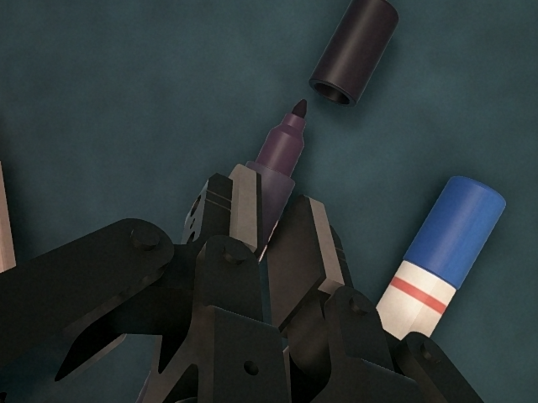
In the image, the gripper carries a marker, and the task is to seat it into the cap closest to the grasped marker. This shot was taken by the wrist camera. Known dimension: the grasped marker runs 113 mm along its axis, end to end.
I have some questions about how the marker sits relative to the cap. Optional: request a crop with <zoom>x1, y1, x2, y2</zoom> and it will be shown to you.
<zoom>230, 40, 410, 220</zoom>
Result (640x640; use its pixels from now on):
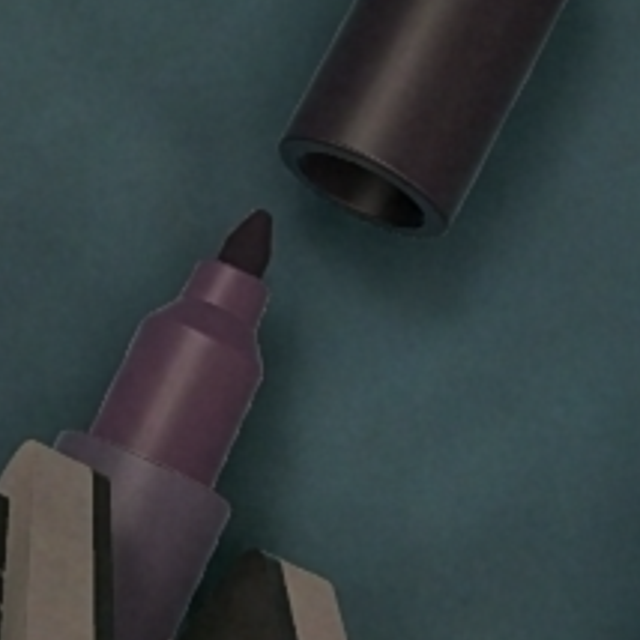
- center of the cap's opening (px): (360, 190)
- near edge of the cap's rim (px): (372, 172)
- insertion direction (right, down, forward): [0.47, -0.88, 0.05]
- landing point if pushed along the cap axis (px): (300, 144)
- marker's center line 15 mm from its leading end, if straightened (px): (187, 358)
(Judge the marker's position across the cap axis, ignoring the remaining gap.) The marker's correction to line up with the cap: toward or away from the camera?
Away
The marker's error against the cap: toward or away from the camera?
Toward
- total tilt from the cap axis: 3.4°
